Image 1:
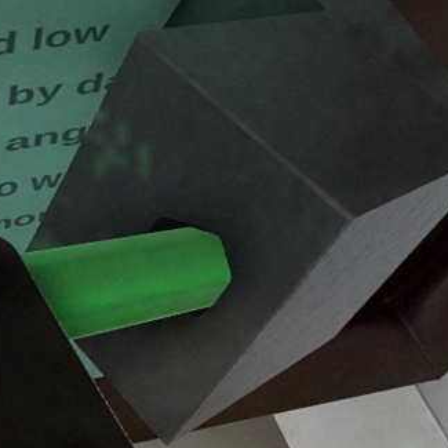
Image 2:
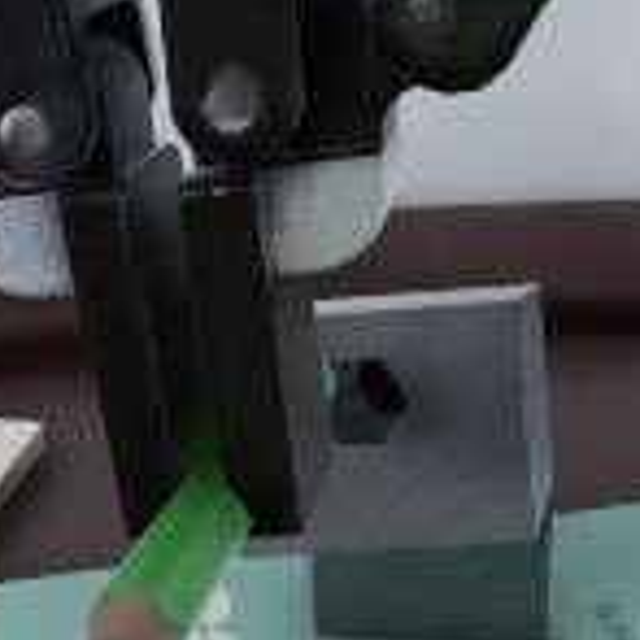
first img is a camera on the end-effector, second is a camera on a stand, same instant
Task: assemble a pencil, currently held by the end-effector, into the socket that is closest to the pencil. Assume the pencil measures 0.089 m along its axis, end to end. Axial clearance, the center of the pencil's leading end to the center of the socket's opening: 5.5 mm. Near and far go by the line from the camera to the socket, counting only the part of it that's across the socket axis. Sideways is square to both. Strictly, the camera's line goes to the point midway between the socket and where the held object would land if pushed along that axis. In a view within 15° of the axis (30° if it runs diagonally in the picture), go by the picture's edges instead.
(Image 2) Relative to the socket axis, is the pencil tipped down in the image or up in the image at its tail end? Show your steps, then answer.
Leading end at (303, 380)
50 mm back along its center line: (210, 517)
If it were straight, that would be at (196, 435)
The difference has a component of 83.2 px down in the image
At about 9.95 px/mm, that's 83.2 / 9.95 = 8.4 mm
Its tail end leans asin(8.4 / 50) = 10° that way, so its leading end points up in the image
Answer: Down
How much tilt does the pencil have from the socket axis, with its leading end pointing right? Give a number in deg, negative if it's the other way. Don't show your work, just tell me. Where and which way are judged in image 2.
-1
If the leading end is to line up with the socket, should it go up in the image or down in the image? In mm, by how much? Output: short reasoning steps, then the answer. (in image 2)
Leading end at (303, 380), socket at (359, 402)
Gap along the axis ≈ 5.5 mm
Pushed straight in, it lands at (312, 376)
Its miss has a component of 25.4 px up in the image
Scale that way ≈ 7.44 px/mm
Offset = 25.4 / 7.44 = 3.4 mm
Answer: 3.4 mm down
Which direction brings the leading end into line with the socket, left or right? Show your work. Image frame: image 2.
Leading end at (303, 380), socket at (359, 402)
Gap along the axis ≈ 5.5 mm
Pushed straight in, it lands at (312, 376)
Its miss has a component of 47.2 px left
Scale that way ≈ 7.37 px/mm
Offset = 47.2 / 7.37 = 6.4 mm
Answer: Right
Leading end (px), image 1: (200, 266)
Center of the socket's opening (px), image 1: (179, 266)
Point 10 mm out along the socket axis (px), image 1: (127, 289)
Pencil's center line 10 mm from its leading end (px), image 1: (133, 279)
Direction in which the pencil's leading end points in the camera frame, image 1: [0.80, -0.12, 0.59]
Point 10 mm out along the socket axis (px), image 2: (345, 411)
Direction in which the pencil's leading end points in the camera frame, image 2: [0.13, -0.39, 0.91]
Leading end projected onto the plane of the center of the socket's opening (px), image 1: (228, 253)
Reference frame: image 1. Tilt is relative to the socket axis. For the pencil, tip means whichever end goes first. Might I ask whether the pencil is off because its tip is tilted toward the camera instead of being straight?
Yes
